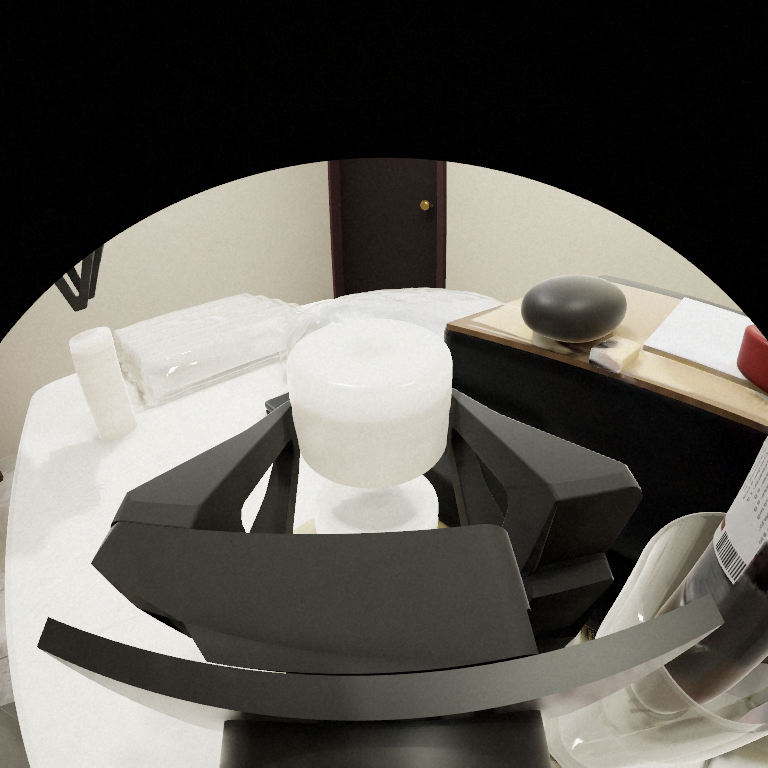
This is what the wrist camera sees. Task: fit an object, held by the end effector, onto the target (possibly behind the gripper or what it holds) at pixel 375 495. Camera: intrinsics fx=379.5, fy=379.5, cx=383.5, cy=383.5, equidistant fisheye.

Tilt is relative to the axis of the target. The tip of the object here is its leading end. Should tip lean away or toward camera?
toward
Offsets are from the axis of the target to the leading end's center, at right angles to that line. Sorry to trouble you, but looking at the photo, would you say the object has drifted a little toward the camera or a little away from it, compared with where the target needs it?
toward
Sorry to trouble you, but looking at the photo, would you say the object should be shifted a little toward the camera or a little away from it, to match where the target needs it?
away
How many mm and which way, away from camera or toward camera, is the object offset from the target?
3 mm toward the camera.
